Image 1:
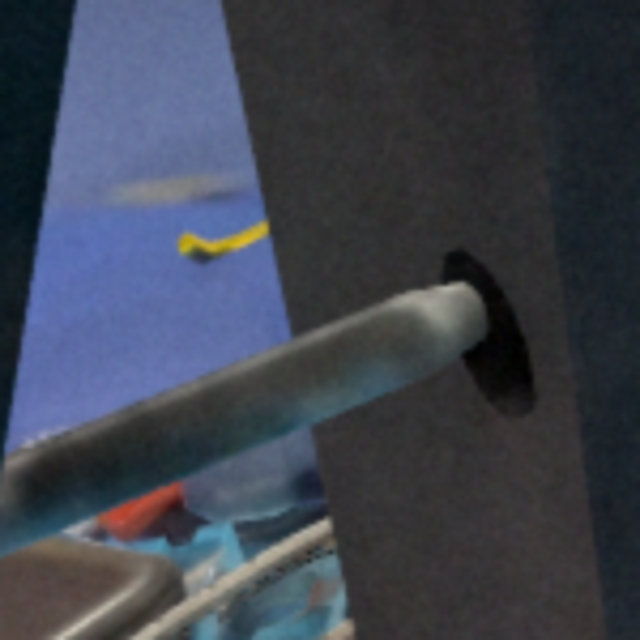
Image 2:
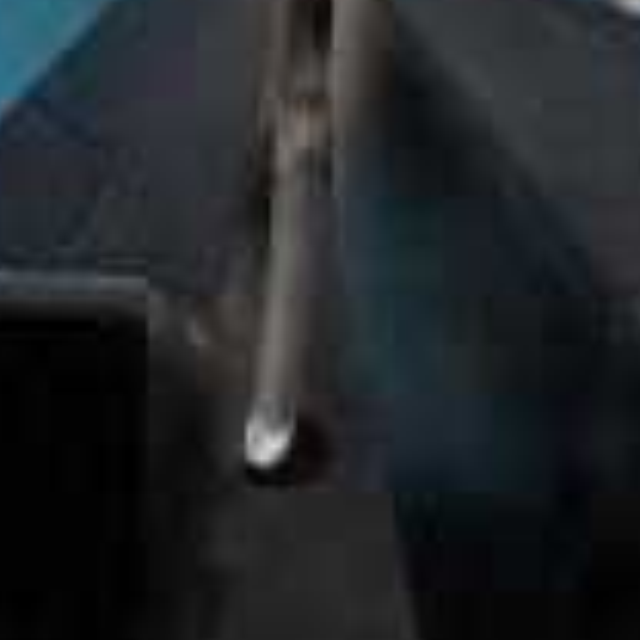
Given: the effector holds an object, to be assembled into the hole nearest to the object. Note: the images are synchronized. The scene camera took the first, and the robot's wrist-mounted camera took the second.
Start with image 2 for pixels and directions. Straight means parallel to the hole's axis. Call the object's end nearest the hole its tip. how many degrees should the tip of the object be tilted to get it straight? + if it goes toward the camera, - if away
+6°
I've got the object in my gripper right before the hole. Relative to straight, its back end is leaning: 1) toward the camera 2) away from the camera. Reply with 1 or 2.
1
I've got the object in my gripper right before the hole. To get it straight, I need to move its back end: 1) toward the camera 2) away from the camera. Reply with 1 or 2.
2
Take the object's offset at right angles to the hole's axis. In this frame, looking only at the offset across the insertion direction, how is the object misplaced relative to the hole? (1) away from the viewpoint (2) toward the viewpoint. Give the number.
2
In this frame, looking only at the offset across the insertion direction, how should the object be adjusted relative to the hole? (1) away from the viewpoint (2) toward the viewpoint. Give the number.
1
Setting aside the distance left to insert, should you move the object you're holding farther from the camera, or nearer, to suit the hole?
Farther
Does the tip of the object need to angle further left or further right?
Further left
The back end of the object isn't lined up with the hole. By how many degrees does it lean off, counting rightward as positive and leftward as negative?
-10°
